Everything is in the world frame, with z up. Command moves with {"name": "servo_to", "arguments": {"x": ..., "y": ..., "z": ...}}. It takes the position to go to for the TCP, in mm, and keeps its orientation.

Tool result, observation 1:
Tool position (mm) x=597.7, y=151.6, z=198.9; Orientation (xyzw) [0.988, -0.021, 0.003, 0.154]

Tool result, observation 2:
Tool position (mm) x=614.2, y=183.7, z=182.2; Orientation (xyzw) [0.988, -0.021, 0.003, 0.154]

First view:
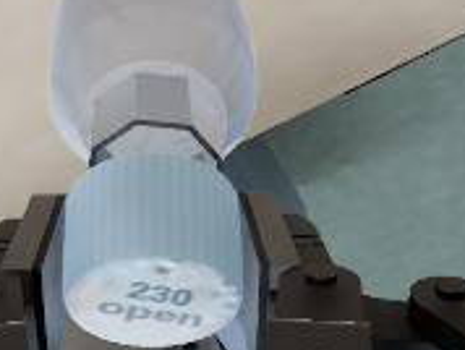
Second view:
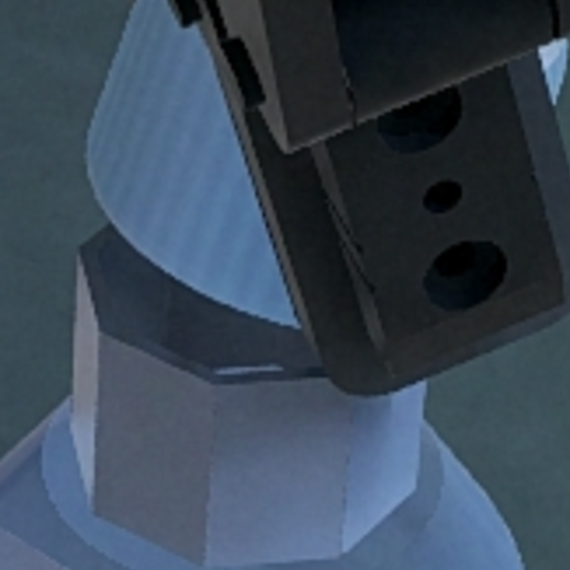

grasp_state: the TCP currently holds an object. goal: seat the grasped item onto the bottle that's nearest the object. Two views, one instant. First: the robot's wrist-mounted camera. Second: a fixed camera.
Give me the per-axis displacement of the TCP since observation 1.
x=16.5, y=32.1, z=-16.7
